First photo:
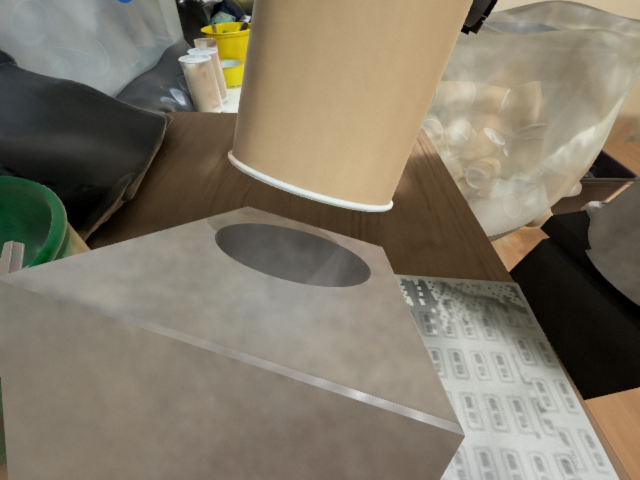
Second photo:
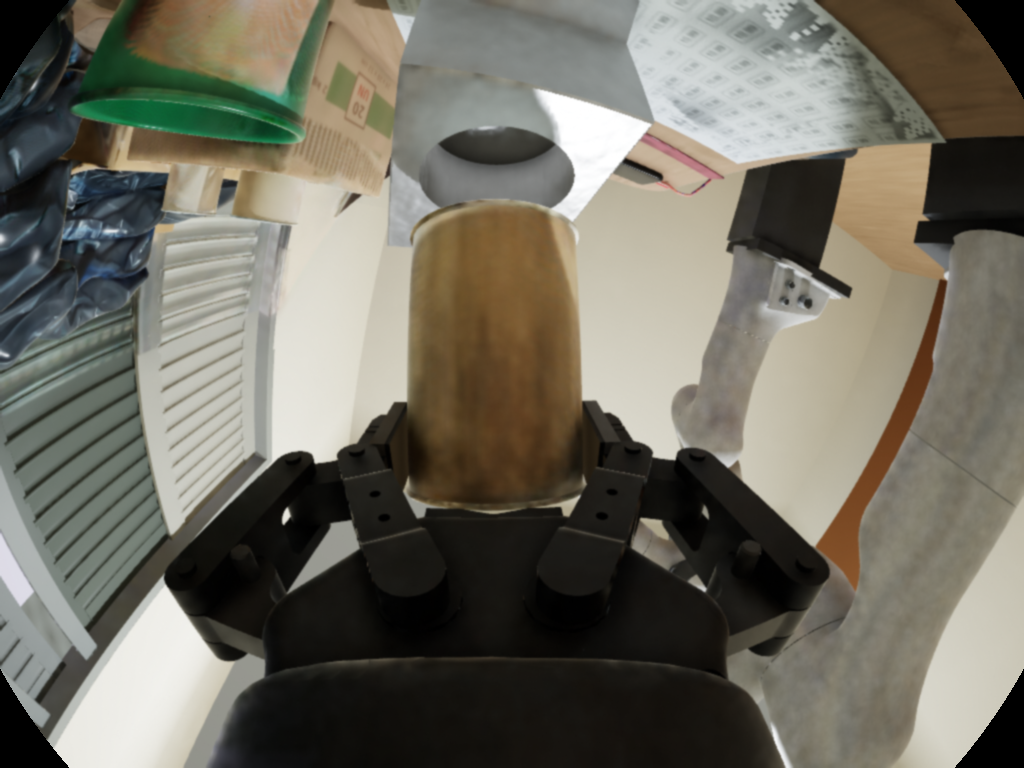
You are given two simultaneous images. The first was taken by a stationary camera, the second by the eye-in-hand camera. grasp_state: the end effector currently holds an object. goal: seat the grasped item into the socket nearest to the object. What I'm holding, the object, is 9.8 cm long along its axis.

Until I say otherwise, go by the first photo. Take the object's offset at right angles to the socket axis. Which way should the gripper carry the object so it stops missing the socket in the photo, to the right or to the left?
It should carry it to the right.
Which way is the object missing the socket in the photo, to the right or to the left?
It's missing it to the left.
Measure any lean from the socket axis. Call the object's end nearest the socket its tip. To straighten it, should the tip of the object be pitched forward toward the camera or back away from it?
The tip should be pitched forward toward the camera.
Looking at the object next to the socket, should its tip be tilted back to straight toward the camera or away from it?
Its tip should be tilted back toward the camera.
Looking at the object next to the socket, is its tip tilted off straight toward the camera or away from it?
Its tip is tilted off away from the camera.
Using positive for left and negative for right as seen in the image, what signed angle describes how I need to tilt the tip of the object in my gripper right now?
-2°
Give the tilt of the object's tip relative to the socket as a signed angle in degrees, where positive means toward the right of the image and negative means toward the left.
-2°
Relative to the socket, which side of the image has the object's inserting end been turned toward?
Left
